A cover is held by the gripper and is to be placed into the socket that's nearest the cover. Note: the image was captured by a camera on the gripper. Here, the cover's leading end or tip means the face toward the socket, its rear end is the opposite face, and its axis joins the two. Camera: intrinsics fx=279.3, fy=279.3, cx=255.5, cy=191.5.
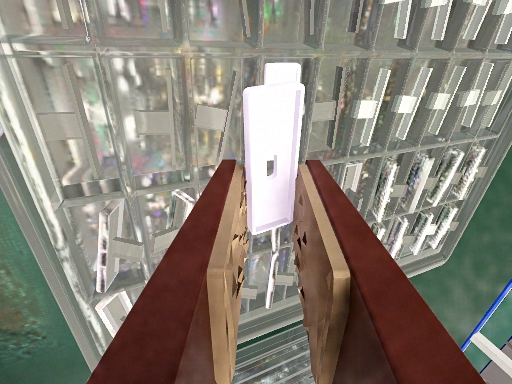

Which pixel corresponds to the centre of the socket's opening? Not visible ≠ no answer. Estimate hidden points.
(226, 123)
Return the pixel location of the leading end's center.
(268, 164)
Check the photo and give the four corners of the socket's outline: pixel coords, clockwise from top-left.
(190, 56), (257, 56), (252, 172), (198, 180)
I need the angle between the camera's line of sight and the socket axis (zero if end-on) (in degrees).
24.9
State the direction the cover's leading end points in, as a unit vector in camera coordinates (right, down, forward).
[-0.42, -0.54, 0.73]
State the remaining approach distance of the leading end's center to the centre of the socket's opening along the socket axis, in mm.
38 mm
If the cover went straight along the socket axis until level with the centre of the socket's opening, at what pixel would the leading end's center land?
(220, 117)
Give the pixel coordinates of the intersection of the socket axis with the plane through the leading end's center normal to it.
(276, 170)
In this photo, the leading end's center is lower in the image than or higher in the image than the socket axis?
higher
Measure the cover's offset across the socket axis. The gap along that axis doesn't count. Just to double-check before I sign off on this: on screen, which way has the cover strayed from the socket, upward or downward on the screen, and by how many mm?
Upward, 2 mm
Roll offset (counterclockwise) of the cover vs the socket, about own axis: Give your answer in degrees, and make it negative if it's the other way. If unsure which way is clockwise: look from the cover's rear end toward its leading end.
5.2
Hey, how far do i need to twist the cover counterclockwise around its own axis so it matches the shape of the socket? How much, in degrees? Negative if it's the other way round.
-5.2
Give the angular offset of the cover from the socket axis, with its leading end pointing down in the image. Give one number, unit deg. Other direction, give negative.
-3.7
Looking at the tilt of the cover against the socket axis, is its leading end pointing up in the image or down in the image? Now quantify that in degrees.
3.7 deg up
